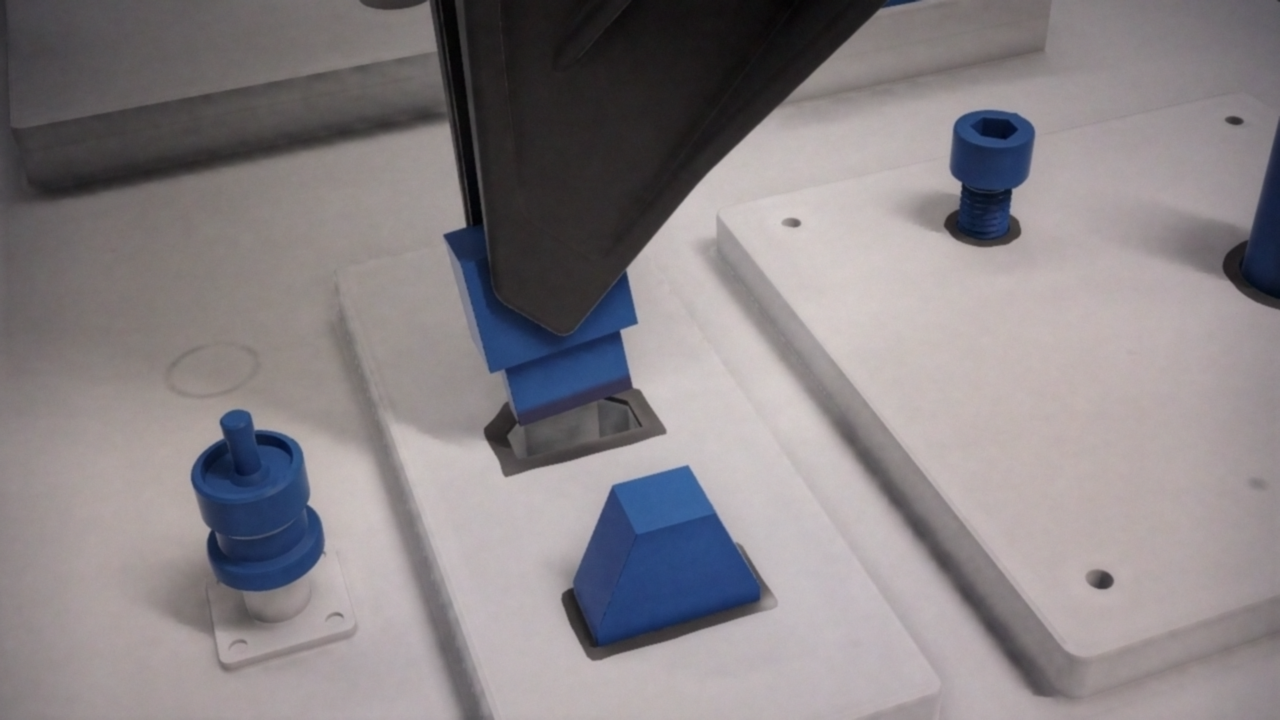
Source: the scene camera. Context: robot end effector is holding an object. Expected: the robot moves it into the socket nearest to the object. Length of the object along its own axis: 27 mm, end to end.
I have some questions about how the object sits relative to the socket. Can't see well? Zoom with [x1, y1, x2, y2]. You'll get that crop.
[420, 240, 700, 520]
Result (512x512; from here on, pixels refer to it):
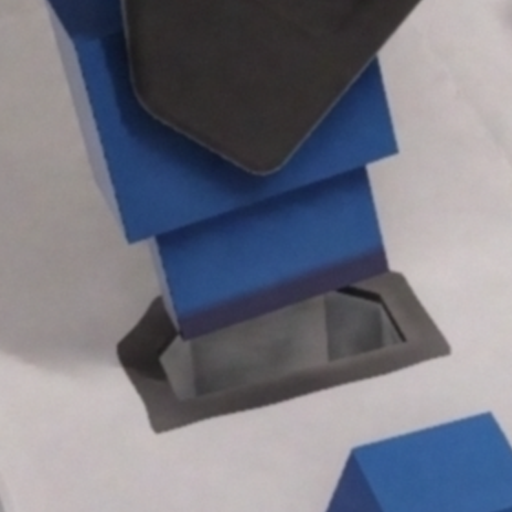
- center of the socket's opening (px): (274, 333)
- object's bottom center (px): (273, 284)
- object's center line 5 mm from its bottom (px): (259, 228)
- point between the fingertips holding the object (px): (176, 102)
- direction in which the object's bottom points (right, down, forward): [0.19, 0.86, 0.47]
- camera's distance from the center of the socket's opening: 20.9 cm
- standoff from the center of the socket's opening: 4.8 mm
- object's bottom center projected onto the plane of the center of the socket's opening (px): (277, 332)
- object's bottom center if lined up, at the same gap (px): (270, 285)
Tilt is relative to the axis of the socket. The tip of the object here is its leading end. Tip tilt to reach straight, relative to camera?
9° away from the camera.
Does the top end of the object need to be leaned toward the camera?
Yes
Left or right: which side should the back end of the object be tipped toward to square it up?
Right
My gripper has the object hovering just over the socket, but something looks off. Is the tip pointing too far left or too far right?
Too far right.
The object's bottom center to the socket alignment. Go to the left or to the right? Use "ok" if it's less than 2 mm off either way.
ok
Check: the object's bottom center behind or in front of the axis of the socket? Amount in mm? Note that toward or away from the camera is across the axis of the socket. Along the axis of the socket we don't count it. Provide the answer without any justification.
0.1 mm behind
